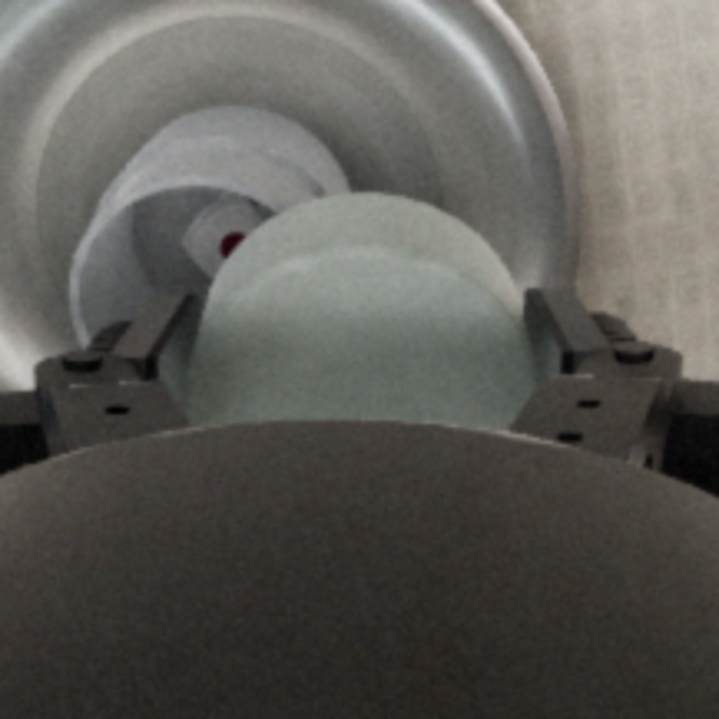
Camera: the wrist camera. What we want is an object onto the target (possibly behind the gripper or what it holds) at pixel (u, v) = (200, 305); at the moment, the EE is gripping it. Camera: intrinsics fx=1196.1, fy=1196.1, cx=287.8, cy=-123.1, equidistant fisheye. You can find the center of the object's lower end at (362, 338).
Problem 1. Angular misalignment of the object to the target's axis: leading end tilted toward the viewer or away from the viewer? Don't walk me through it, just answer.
toward
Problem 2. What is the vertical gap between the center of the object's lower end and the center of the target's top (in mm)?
4
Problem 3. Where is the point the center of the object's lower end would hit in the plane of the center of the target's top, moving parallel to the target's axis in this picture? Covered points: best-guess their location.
(363, 329)
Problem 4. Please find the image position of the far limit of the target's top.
(176, 422)
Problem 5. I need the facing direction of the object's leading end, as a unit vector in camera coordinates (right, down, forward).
[0.06, -0.10, 0.99]
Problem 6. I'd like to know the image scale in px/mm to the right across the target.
6.1
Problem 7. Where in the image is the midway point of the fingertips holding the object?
(362, 361)
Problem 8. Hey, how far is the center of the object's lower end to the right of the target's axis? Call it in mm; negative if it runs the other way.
27
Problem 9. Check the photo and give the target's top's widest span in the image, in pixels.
272
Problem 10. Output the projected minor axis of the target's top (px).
245
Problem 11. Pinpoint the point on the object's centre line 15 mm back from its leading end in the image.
(362, 384)
